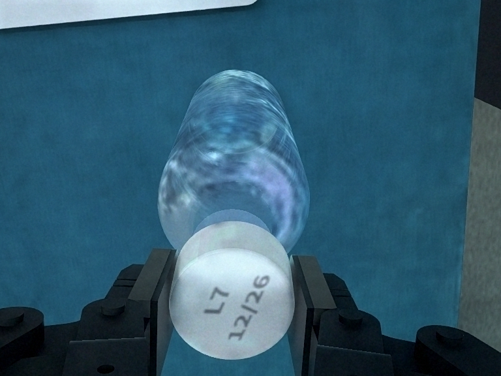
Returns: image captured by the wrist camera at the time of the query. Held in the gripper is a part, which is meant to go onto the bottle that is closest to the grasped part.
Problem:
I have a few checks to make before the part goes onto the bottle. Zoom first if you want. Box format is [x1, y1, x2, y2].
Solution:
[90, 146, 320, 376]
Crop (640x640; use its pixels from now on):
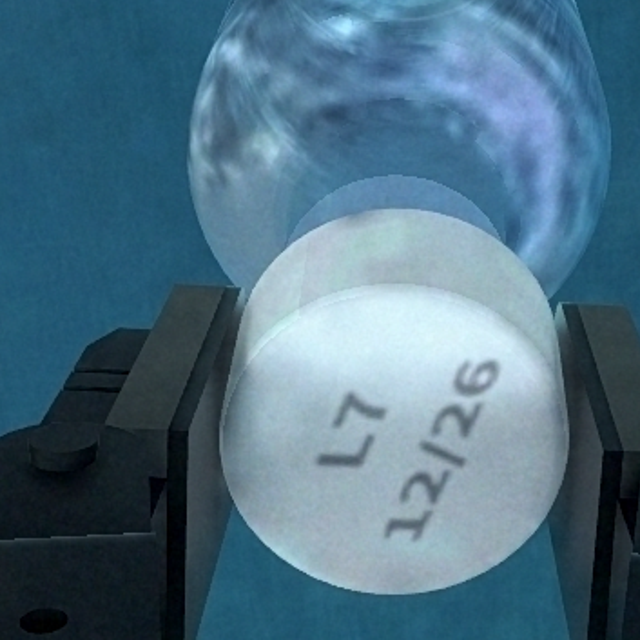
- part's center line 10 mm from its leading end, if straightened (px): [397, 408]
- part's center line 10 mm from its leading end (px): [396, 406]
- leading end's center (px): [398, 356]
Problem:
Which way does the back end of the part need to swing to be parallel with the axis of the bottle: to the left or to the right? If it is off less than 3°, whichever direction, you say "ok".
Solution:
ok
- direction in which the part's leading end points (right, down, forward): [-0.02, -0.32, 0.95]
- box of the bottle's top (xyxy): [282, 177, 509, 382]
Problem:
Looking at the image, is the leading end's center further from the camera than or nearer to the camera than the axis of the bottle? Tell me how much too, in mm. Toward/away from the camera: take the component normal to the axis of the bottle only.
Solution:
nearer, 1.9 mm
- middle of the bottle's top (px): [395, 282]
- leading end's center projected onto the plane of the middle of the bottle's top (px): [398, 267]
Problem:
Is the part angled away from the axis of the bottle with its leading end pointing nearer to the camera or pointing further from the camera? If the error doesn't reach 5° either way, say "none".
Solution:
none
